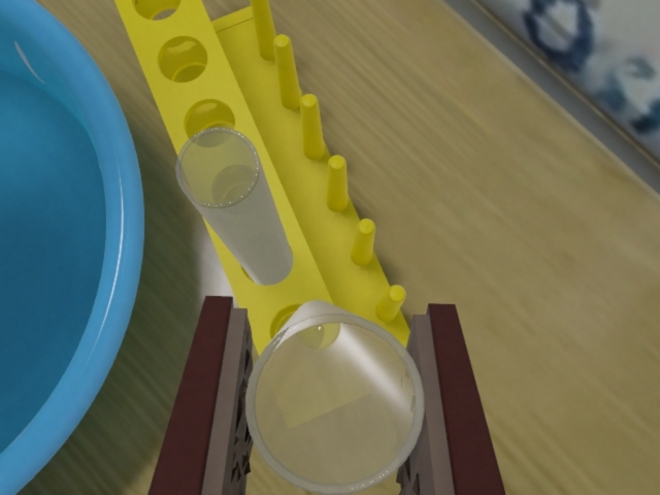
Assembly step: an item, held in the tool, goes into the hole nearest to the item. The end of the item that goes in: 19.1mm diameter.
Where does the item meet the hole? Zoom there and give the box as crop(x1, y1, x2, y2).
crop(240, 250, 400, 410)
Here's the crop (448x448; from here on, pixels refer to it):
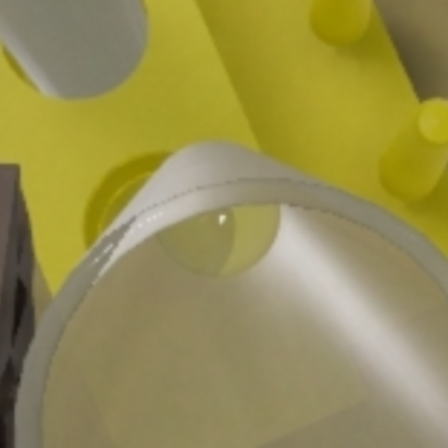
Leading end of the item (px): (215, 209)
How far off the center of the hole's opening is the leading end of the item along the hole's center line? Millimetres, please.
Hard to tell from nearly end-on: probably 0 to 16 mm. A look from the side would settle it.
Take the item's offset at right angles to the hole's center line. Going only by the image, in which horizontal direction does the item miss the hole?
Rightward
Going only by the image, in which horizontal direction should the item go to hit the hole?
Leftward
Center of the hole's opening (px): (158, 227)
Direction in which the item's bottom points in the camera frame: [-0.03, 0.07, 1.00]
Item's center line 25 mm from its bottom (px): (217, 217)
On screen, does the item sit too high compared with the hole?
Yes
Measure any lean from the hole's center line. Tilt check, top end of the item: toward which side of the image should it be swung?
Left
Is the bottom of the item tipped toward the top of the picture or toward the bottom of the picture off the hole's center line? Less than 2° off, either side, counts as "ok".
Up
